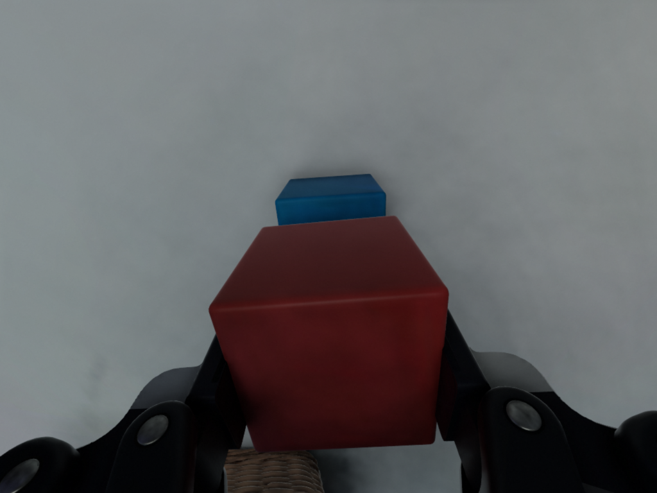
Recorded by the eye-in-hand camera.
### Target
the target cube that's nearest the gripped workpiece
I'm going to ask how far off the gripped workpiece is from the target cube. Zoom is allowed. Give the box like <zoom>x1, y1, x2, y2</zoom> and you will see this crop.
<zoom>150, 133, 510, 493</zoom>
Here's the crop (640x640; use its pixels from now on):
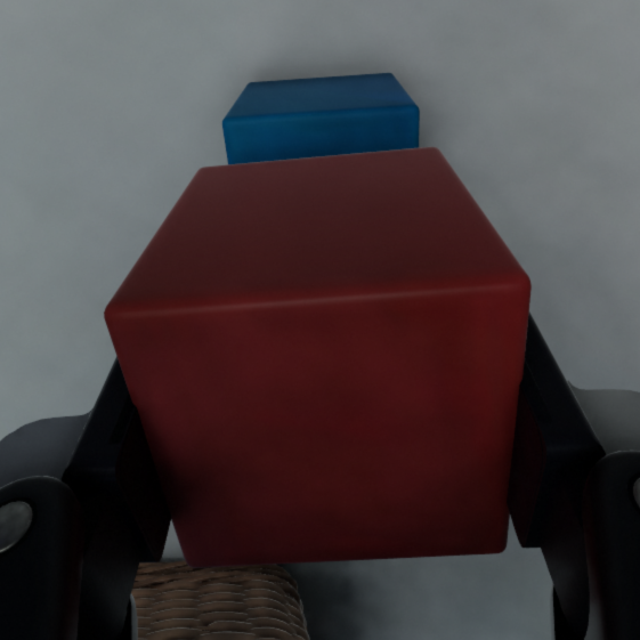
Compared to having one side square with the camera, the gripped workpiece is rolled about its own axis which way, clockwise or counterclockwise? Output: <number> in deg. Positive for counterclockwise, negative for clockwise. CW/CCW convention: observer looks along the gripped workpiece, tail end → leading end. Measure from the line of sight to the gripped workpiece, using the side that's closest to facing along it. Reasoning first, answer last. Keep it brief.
Across its leading end, its midline runs from (218, 267) to (438, 250)
Square to the camera, that would run from (217, 260) to (438, 257)
So it's rolled about 4° counterclockwise
Answer: 4
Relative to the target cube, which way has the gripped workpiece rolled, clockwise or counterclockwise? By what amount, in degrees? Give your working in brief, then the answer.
Across its leading end, its midline runs from (218, 267) to (438, 250)
Matched to the target cube, that would run from (218, 265) to (438, 253)
So it's rolled about 2° counterclockwise
Answer: 2 deg counterclockwise
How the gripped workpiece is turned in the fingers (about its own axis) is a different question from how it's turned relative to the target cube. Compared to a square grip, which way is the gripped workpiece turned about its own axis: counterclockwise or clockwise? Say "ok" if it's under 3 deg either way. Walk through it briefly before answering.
Across its leading end, its midline runs from (218, 267) to (438, 250)
Square in the fingers, that would run from (218, 266) to (438, 252)
So it's rolled about 1° counterclockwise
Answer: ok
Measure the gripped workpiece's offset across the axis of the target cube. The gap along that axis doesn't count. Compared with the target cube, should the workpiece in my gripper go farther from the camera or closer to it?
It should go closer to the camera.
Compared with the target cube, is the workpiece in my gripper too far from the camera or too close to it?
It's too far from the camera.
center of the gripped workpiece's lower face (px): (327, 259)
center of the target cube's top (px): (325, 203)
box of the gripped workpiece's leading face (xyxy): [197, 143, 439, 353]
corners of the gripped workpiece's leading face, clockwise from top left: (197, 165), (439, 143), (438, 339), (236, 353)
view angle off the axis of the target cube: 25 deg
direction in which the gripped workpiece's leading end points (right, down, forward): [0.01, -0.41, 0.91]
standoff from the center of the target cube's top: 24.9 mm
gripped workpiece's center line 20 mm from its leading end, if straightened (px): (329, 315)
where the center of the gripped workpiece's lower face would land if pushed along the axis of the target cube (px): (326, 211)
